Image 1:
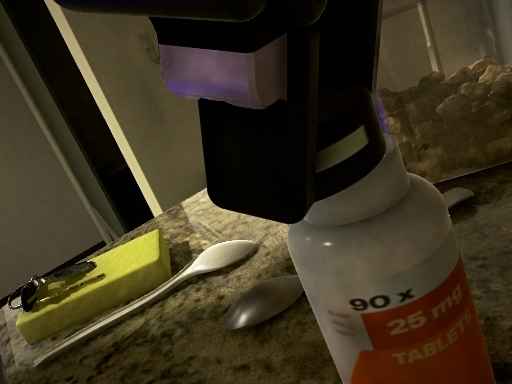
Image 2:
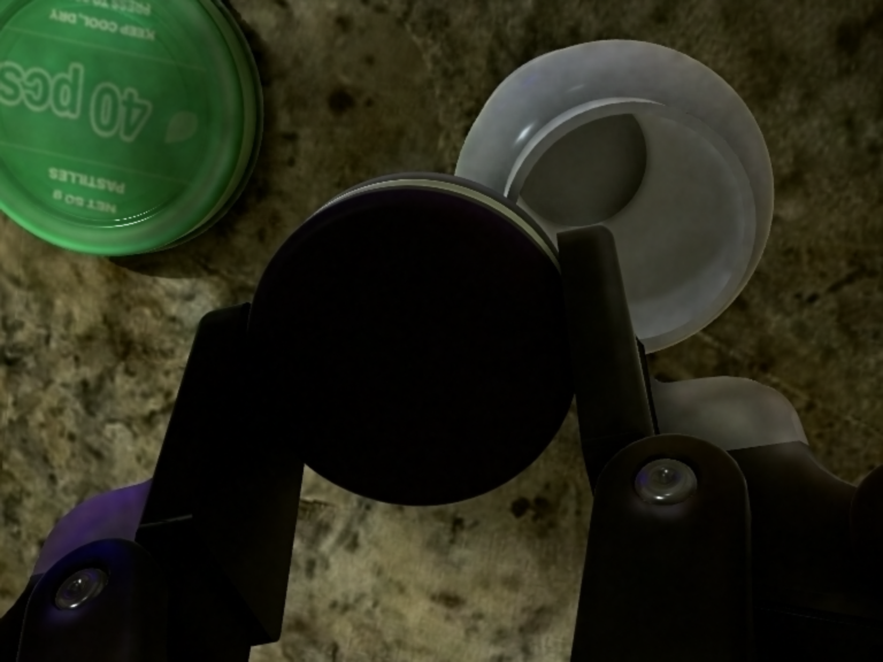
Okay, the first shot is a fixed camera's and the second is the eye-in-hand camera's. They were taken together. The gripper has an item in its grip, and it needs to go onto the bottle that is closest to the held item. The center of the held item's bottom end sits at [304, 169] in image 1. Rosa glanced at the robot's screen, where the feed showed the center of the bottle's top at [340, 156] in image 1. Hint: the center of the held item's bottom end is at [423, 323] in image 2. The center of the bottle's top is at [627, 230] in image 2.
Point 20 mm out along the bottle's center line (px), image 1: [318, 94]
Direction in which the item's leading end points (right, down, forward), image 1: [0.36, 0.86, 0.37]
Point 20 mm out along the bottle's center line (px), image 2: [647, 259]
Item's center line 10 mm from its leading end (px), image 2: [413, 348]
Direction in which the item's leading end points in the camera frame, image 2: [0.10, -0.31, 0.94]
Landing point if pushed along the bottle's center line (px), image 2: [429, 306]
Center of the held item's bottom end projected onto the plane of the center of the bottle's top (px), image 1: [317, 201]

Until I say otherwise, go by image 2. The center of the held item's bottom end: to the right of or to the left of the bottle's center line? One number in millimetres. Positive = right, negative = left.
-27

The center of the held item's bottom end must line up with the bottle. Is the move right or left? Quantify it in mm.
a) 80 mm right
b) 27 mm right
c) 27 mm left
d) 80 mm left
b

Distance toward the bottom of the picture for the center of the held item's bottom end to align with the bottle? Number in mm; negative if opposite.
-11

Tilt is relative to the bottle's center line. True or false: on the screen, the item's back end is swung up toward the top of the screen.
False

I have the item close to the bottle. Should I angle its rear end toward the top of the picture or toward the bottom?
Top

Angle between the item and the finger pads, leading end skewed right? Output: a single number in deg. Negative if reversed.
+0.1

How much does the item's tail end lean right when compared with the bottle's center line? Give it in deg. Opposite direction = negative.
-1.9
